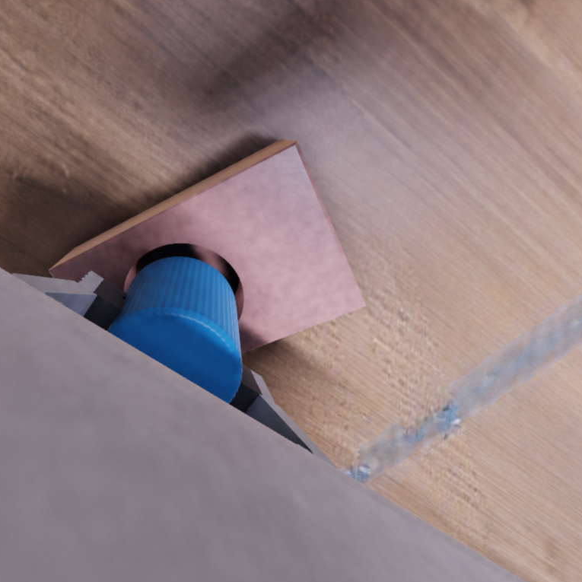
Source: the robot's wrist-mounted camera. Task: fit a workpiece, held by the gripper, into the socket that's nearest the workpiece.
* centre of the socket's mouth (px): (183, 299)
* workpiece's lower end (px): (180, 306)
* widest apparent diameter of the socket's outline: 121 px
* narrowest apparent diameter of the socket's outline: 105 px
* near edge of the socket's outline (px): (192, 244)
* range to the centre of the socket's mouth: 12.0 cm
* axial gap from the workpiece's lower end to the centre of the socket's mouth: 2.1 mm
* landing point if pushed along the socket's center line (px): (181, 303)
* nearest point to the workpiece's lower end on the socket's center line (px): (182, 302)
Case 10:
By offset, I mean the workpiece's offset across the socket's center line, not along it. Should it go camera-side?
Yes.
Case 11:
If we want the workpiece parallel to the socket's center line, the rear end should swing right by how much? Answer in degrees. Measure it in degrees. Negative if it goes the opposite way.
0
